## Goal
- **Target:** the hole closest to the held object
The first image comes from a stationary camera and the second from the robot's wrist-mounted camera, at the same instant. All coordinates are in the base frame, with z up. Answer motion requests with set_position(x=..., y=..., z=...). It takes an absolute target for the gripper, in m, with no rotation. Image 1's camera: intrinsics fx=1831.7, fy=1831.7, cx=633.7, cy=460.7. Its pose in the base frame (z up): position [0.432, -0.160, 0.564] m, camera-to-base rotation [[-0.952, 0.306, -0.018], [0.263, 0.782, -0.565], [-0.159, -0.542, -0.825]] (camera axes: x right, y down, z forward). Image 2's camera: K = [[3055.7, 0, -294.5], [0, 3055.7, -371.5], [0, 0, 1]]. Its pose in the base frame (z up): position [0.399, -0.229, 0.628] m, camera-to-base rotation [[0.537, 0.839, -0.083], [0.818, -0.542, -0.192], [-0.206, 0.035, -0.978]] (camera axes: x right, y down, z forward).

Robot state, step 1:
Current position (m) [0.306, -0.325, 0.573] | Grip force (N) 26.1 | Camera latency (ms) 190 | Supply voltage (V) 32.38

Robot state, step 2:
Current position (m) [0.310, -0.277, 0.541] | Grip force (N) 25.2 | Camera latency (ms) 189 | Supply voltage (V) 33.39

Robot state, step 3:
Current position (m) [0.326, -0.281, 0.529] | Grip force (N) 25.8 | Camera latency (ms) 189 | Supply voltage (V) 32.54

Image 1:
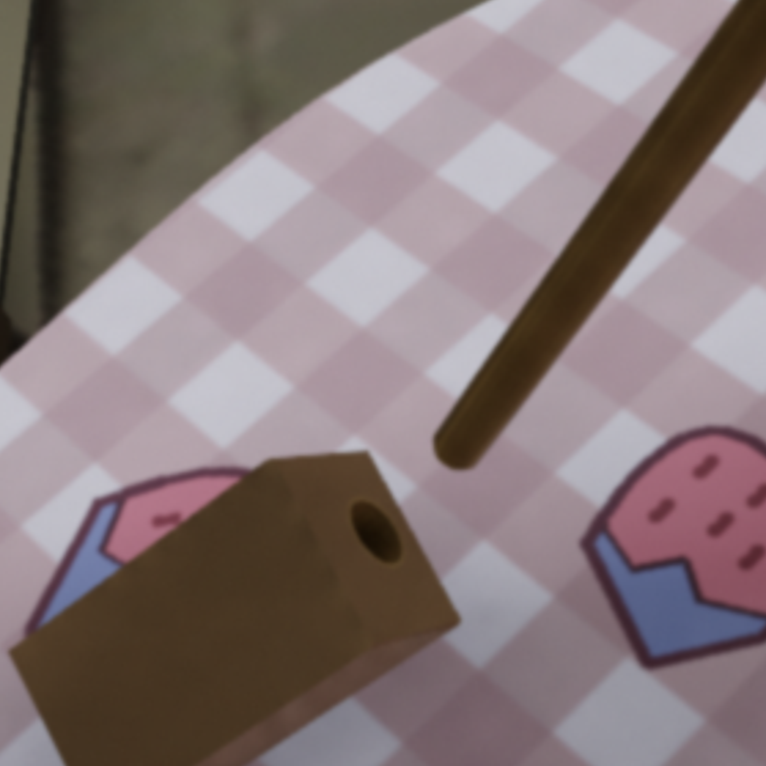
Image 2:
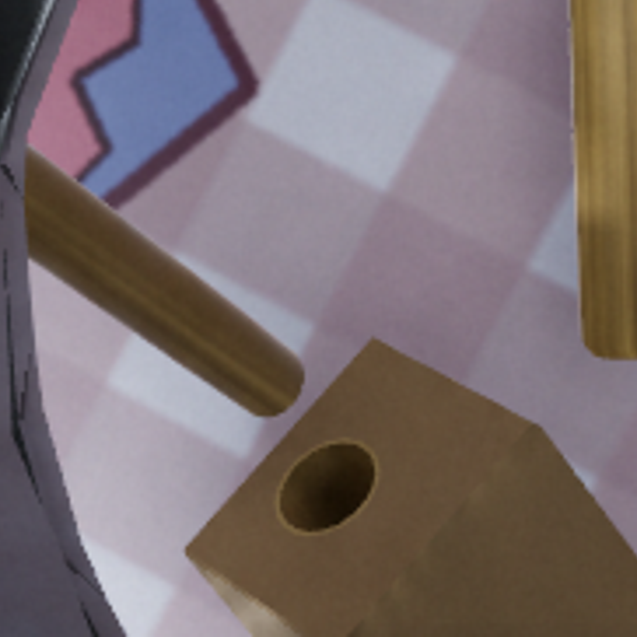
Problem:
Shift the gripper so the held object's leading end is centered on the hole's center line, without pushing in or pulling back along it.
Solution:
set_position(x=0.323, y=-0.284, z=0.523)
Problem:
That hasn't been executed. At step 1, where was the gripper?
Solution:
[0.306, -0.325, 0.573]
